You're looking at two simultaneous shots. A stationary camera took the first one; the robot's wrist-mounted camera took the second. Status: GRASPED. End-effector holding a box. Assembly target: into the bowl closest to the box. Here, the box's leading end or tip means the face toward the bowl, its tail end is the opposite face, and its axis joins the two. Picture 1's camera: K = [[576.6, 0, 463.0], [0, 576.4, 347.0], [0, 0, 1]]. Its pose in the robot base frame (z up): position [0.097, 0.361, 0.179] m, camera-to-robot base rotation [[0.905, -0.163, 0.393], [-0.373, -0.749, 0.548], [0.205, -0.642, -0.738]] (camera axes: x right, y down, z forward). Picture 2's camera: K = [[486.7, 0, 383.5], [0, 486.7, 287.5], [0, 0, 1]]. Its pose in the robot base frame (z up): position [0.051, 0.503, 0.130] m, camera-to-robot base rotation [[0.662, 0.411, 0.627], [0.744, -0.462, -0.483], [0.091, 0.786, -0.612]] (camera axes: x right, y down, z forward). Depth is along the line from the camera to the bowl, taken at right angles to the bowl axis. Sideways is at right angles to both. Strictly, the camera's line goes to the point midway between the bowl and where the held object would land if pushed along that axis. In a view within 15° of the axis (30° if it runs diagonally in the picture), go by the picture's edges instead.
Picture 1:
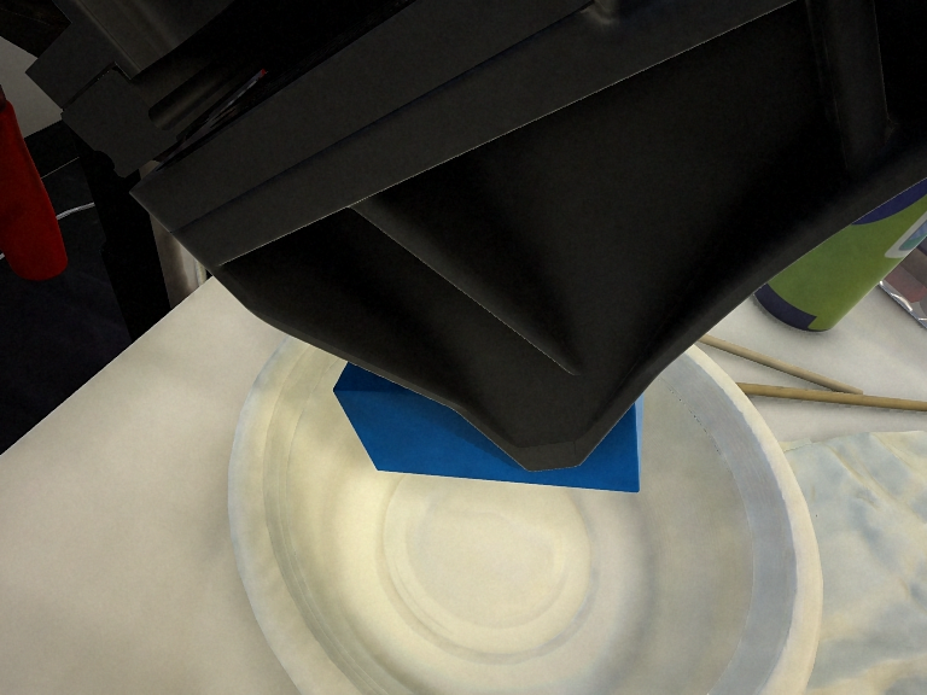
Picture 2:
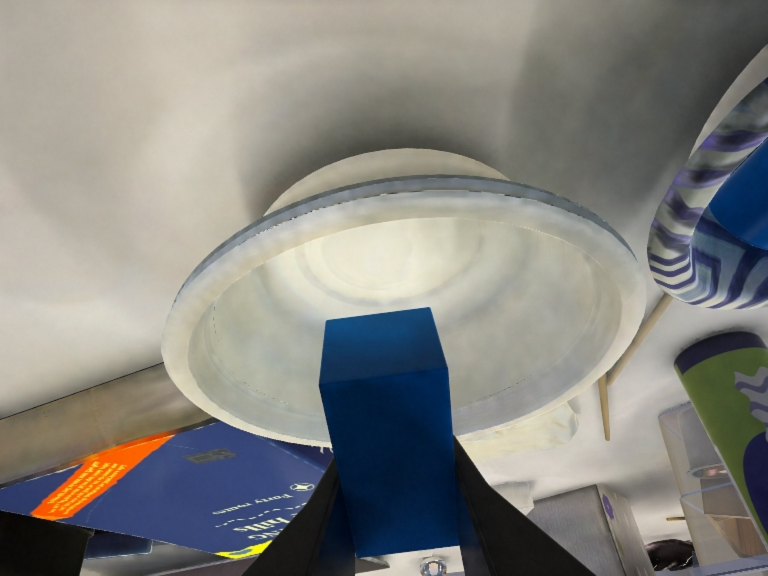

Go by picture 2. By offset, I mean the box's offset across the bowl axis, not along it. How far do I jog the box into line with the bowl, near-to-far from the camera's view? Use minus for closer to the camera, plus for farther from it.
+11.7 mm
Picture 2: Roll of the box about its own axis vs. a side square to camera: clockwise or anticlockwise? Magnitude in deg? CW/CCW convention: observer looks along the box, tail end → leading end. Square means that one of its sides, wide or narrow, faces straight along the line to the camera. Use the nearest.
2.0° anticlockwise
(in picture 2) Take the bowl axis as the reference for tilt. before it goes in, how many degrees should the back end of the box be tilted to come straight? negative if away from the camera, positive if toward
-25.9°
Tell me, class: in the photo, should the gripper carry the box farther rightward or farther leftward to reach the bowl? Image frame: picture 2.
It should carry it farther rightward.
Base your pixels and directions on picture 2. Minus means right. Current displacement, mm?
6.5 mm
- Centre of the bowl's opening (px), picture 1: (540, 457)
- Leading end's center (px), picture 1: (510, 430)
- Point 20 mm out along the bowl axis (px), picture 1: (565, 415)
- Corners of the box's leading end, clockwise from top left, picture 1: (413, 382), (644, 388), (639, 494), (376, 471)
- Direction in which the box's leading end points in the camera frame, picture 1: [0.23, 0.72, 0.65]
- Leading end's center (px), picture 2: (389, 399)
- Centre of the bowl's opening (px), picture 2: (406, 368)
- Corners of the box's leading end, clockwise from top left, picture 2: (325, 319), (430, 305), (444, 465), (356, 476)
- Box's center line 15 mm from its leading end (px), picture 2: (393, 434)
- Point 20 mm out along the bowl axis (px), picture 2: (414, 424)
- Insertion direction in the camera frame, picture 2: [-0.09, -0.79, 0.61]
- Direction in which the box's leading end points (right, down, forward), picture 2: [-0.05, -0.44, 0.90]
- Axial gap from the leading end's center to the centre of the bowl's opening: 15.8 mm
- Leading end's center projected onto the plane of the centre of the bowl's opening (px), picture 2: (385, 353)
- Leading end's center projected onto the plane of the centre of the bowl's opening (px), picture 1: (493, 463)
